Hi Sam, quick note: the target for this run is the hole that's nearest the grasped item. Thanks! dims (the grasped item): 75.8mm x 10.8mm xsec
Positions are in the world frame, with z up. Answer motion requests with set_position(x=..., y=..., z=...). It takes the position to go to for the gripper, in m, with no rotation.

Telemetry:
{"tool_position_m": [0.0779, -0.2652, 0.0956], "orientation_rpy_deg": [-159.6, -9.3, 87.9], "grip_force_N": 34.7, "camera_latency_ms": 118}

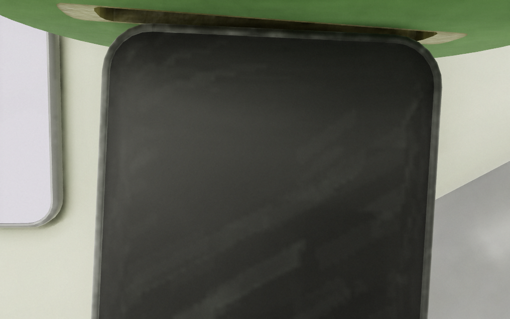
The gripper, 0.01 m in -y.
set_position(x=0.0779, y=-0.2752, z=0.0956)
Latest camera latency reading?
118 ms
